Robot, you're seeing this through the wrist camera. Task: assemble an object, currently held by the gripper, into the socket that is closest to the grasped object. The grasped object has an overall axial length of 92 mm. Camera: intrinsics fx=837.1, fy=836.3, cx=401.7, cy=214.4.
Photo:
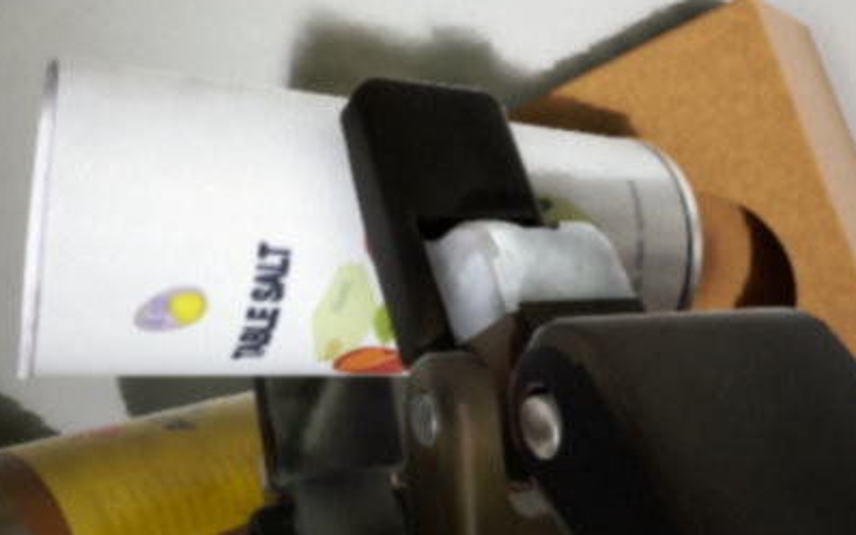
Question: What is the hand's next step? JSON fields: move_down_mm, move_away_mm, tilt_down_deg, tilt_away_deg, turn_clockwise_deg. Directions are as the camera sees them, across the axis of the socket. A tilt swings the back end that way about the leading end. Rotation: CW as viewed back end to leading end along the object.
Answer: {"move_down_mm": 9.0, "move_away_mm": 2.7, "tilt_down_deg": 11, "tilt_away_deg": -25, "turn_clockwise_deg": 0}
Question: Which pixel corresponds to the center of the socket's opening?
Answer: (684, 292)
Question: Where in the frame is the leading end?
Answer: (613, 256)
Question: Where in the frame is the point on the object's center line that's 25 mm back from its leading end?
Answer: (488, 245)
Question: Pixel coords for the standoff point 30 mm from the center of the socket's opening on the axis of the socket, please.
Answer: (622, 307)
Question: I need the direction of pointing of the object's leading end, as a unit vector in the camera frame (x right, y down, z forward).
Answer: [0.91, 0.09, 0.42]
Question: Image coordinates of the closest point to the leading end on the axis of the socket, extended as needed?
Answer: (610, 310)
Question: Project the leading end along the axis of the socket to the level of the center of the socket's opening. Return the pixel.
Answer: (687, 247)
